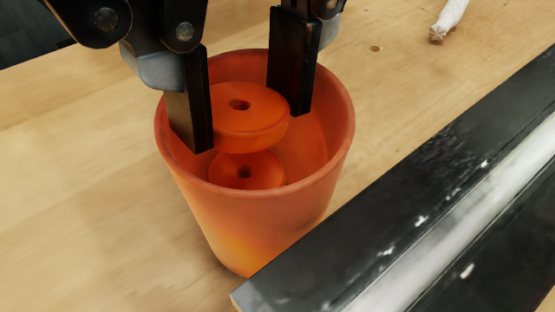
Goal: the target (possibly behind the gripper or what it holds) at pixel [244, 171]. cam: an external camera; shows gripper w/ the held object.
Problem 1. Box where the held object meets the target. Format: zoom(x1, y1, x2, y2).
zoom(60, 50, 310, 300)
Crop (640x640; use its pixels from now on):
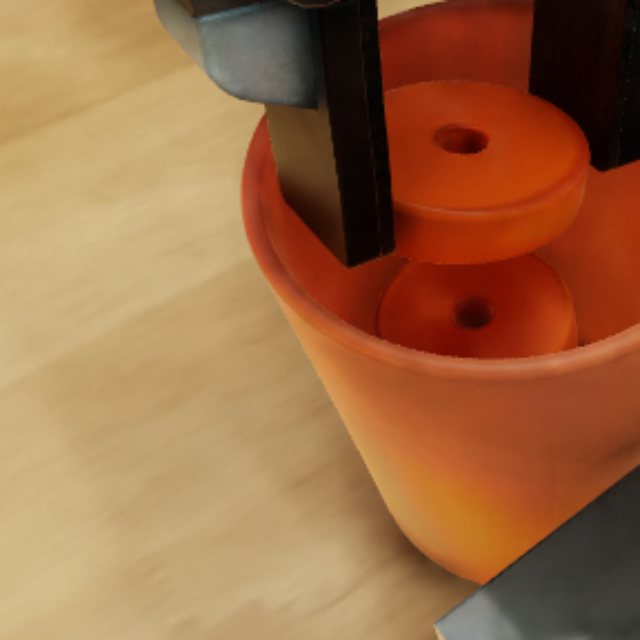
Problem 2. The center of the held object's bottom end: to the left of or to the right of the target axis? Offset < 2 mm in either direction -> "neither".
neither
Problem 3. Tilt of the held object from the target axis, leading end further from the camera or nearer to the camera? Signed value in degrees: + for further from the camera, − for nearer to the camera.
-12
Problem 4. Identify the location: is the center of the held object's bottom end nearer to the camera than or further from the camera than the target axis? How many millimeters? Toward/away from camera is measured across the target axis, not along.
5.2 mm nearer
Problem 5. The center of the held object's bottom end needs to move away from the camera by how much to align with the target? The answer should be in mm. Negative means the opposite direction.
5.2
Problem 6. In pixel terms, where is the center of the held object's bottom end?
(459, 192)
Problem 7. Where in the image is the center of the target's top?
(473, 310)
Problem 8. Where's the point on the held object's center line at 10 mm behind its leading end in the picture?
(458, 136)
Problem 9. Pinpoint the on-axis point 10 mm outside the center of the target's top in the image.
(470, 276)
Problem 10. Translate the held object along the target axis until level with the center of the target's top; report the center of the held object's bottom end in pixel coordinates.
(472, 333)
